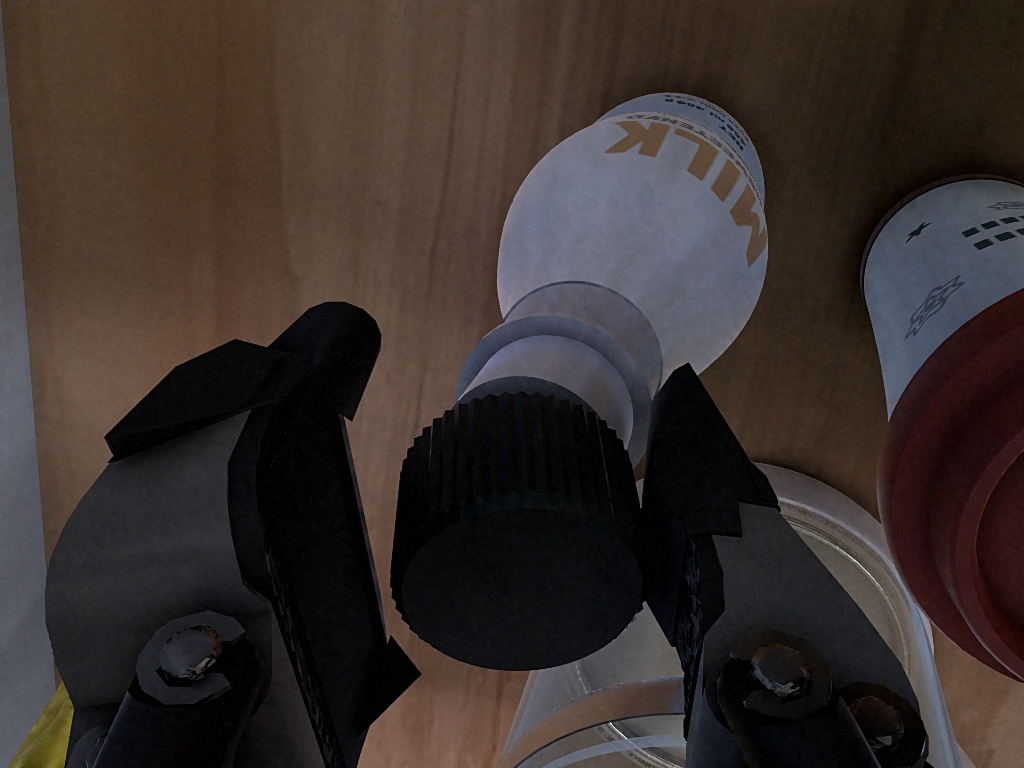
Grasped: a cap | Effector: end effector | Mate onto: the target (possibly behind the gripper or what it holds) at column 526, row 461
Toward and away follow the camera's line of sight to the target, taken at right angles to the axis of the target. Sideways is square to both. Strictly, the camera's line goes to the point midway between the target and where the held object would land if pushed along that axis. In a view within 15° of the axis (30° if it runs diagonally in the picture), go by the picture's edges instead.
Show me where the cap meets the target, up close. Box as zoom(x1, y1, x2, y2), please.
zoom(400, 260, 730, 590)
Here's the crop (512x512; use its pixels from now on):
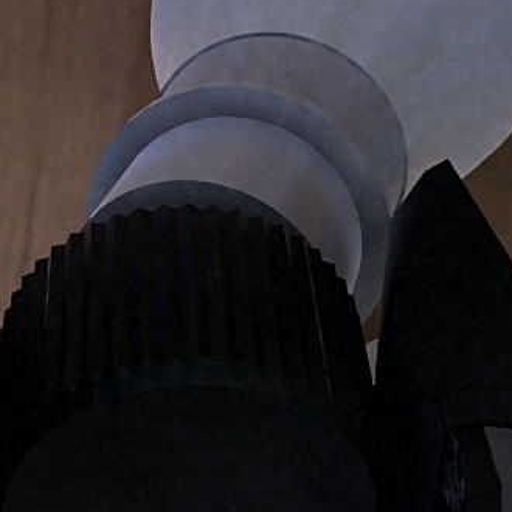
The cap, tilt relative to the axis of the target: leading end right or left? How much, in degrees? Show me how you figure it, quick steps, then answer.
Leading end at [180, 347]
10 mm back along its center line: [185, 430]
If it were straight, that would be at [151, 405]
The difference has a component of 41.6 px right
At about 12.35 px/mm, that's 41.6 / 12.35 = 3.4 mm
Its back end leans asin(3.4 / 10) = 20° that way, so its leading end points left
=> left, 20°
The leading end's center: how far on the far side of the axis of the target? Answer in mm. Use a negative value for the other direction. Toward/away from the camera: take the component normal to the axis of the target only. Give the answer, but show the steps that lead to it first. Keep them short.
Leading end at [180, 347], target at [196, 312]
Gap along the axis ≈ 7.0 mm
Pushed straight on, it lands at [198, 312]
Its miss has a component of 1.3 px towards the camera
Scale that way ≈ 9.53 px/mm
Offset = 1.3 / 9.53 = 0.1 mm
=> -0.1
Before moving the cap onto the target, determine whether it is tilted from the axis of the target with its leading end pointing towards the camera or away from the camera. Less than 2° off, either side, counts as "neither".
towards
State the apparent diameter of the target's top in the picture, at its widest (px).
283 px
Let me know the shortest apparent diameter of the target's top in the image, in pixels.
244 px
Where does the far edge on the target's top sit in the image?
[141, 419]
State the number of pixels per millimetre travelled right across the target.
11.0
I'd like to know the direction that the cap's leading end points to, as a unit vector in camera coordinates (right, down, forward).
[-0.03, -0.59, 0.81]
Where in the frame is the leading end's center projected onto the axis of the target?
[178, 347]
